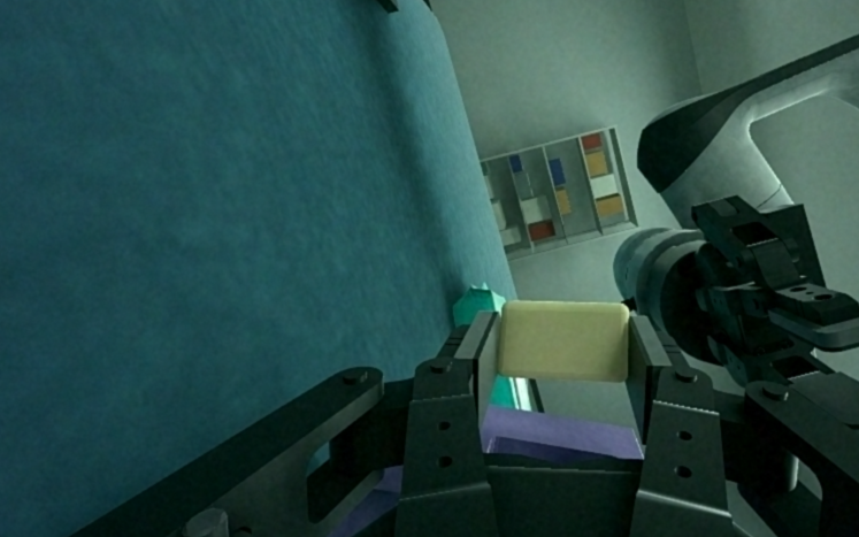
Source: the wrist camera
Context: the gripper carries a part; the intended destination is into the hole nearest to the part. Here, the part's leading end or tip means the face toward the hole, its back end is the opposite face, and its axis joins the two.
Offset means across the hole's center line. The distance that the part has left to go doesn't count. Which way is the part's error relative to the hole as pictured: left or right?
Left

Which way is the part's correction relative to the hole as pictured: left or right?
Right

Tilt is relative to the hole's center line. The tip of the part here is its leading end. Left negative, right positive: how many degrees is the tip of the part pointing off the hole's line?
8.9°

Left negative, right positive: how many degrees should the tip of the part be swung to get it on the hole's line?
-8.9°

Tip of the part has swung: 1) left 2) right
2

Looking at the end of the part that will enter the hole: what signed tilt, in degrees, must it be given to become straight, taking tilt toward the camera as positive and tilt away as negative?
-9.0°

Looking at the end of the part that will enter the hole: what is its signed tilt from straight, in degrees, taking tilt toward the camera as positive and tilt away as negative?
9.0°
